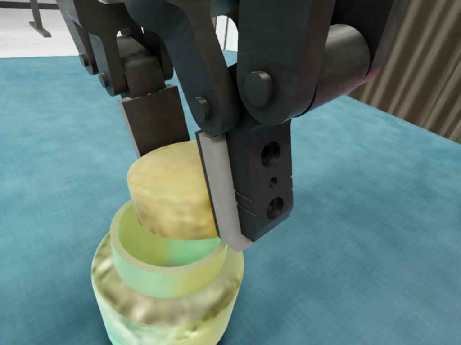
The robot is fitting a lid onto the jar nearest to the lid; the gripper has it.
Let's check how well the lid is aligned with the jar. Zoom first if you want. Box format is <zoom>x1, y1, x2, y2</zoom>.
<zoom>80, 95, 330, 345</zoom>
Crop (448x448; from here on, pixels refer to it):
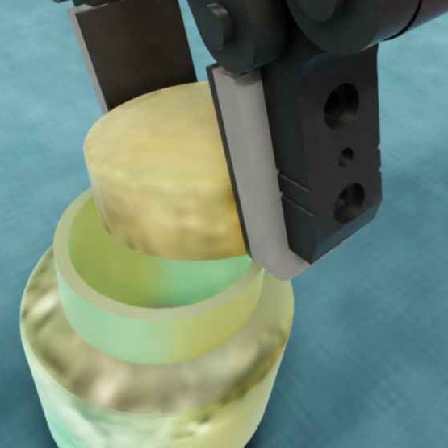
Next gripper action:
Tilt the lid's upper end 10° right and 9° towards the camera, pivoting on its lower end. Shift the lid 10 mm left and 6 mm towards the camera. Then guide it straight on.
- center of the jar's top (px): (165, 231)
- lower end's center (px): (216, 186)
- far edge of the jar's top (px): (173, 166)
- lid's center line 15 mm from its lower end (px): (208, 120)
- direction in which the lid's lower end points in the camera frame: [0.06, 0.89, 0.45]
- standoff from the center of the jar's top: 7 mm
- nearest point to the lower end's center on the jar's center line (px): (166, 204)
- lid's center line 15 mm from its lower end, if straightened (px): (222, 126)
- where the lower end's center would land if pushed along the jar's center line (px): (213, 212)
